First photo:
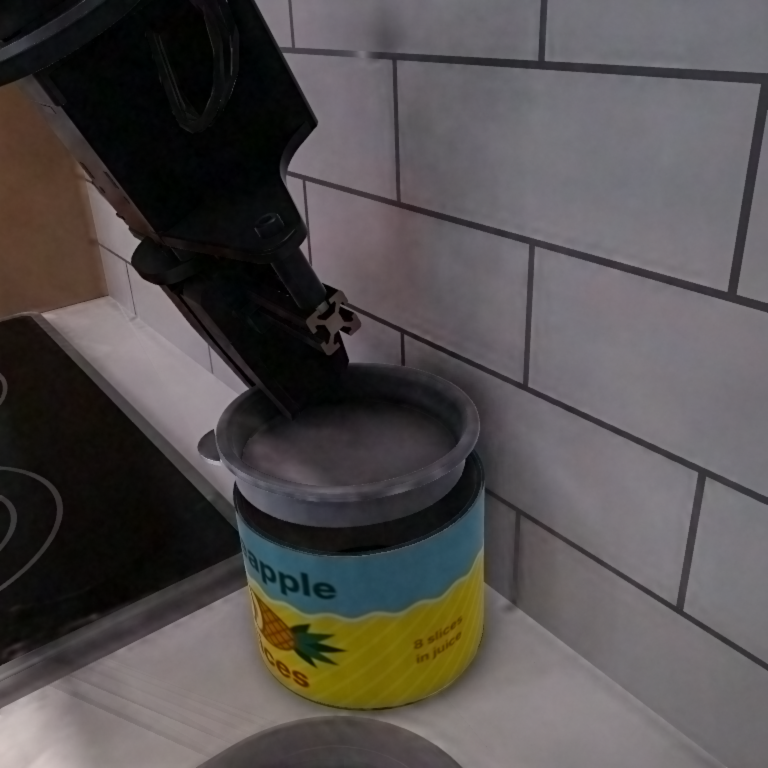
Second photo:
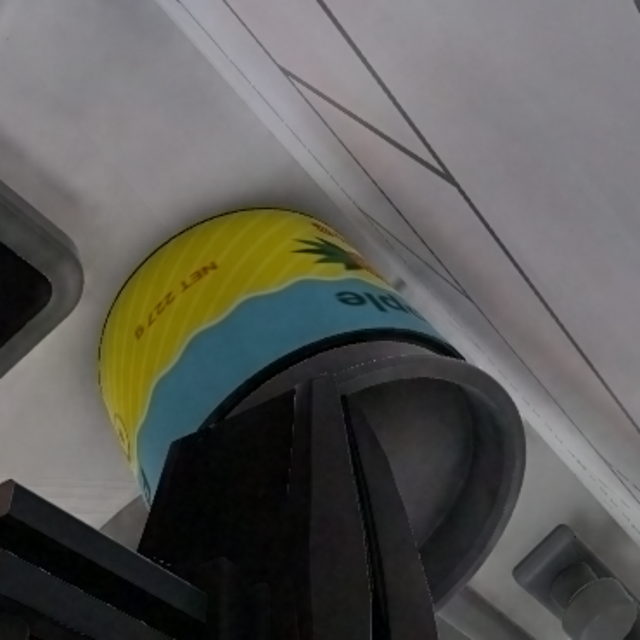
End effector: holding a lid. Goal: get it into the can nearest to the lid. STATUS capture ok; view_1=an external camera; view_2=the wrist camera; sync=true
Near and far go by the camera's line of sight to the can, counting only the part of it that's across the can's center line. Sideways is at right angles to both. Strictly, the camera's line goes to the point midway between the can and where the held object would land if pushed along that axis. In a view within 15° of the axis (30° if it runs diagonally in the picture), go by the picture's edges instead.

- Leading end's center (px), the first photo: (350, 458)
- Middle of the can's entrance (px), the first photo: (358, 476)
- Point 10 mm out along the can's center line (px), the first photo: (356, 442)
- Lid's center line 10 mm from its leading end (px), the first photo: (348, 424)
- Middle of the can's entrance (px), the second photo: (335, 480)
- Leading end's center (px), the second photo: (334, 486)
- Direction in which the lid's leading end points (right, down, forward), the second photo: [-0.46, -0.42, 0.79]
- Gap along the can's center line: 3.8 mm
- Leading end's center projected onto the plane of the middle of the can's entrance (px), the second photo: (325, 472)
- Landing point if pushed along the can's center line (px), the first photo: (351, 470)
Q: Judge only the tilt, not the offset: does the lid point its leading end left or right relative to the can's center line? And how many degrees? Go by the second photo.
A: 1° left
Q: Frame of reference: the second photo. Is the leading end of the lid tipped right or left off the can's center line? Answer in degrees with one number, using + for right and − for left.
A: -1
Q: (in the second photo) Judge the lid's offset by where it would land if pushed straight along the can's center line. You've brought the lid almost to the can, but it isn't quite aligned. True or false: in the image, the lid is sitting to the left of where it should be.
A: True
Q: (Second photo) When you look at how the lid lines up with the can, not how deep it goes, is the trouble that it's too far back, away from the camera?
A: No
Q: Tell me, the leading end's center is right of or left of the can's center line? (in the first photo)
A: Left
